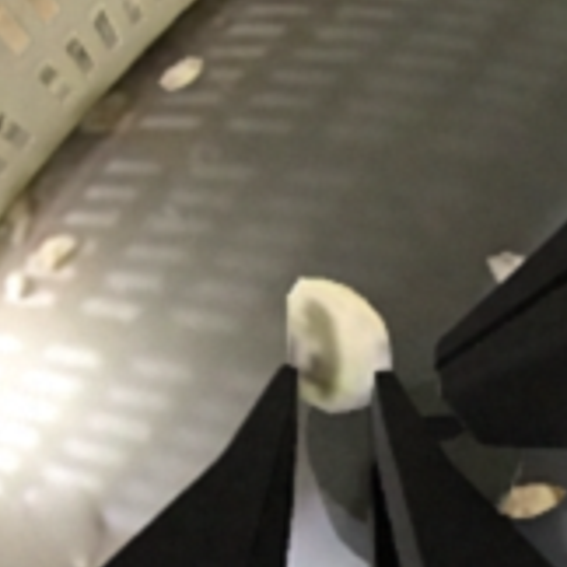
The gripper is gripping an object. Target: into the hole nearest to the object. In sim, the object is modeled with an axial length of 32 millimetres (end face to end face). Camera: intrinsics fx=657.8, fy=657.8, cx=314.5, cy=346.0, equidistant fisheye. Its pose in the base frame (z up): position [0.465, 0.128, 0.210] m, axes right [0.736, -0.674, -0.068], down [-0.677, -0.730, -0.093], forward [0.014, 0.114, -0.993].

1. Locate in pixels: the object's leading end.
(346, 409)
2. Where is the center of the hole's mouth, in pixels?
(416, 429)
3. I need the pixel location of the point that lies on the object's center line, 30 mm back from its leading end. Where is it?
(325, 286)
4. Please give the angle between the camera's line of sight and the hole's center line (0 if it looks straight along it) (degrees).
26.0°
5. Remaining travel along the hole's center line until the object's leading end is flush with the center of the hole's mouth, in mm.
23.4 mm
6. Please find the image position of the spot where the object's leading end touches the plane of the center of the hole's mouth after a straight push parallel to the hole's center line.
(355, 459)
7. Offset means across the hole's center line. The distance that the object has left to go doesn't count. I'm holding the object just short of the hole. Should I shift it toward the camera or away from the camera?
I should shift it away from the camera.
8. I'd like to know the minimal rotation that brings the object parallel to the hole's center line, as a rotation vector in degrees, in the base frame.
[10, -6, 0]
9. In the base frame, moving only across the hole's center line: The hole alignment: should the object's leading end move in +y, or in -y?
-y
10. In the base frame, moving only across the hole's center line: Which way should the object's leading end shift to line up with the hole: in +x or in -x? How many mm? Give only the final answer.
+x, 14.2 mm
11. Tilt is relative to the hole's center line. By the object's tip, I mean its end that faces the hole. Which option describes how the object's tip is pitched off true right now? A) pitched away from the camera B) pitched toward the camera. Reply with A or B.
B
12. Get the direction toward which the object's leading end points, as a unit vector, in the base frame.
[-0.36, -0.53, -0.77]
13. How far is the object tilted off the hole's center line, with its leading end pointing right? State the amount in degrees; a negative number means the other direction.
1.0
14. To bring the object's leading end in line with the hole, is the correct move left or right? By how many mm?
right, 13.8 mm
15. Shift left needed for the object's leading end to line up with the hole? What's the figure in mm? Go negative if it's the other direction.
-13.8
